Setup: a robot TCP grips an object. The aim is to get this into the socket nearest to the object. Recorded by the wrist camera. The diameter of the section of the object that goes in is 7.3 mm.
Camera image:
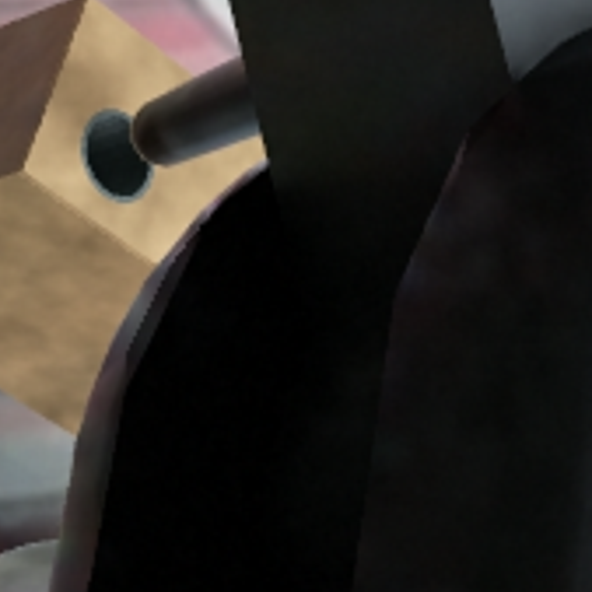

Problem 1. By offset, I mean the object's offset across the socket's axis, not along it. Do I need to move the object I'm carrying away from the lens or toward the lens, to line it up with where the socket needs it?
I need to move it away from the lens.
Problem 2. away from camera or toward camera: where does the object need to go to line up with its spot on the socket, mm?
away from camera, 1 mm
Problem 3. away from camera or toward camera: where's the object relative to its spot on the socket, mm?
toward camera, 1 mm
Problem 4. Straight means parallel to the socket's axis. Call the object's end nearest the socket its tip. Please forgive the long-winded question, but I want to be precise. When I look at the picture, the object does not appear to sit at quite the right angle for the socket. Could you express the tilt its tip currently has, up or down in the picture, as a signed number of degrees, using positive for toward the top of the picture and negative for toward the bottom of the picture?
-2.7°
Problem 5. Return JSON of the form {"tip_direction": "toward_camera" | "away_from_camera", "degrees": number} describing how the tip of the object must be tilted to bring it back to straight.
{"tip_direction": "toward_camera", "degrees": 6.3}
